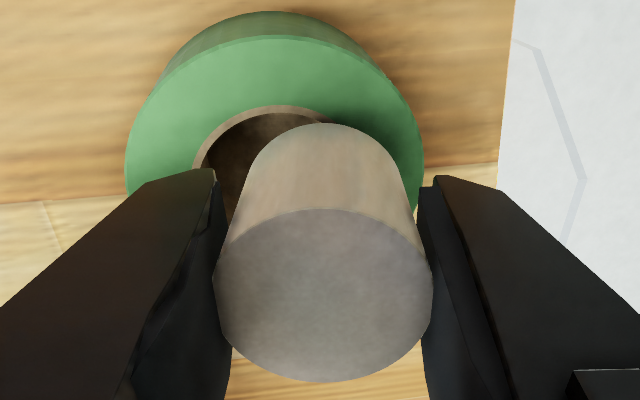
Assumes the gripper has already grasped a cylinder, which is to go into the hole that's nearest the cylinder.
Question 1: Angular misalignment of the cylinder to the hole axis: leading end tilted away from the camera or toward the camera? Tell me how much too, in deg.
away, 4°
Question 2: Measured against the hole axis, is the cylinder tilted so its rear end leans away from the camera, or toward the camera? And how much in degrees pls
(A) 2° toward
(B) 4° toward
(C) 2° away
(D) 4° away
B
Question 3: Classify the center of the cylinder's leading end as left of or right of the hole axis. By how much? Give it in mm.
right, 7.9 mm
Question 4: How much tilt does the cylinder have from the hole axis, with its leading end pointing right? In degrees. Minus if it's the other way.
7
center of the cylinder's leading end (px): (323, 197)
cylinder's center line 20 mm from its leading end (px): (322, 259)
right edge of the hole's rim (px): (359, 175)
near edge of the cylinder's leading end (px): (313, 122)
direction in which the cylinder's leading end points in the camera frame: [0.01, -0.47, 0.88]
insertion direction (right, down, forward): [-0.12, -0.51, 0.85]
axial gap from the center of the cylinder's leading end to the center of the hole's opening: 4.7 mm
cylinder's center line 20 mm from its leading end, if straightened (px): (340, 264)
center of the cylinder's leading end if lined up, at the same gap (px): (281, 201)
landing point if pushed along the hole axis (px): (320, 185)
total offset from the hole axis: 7.9 mm
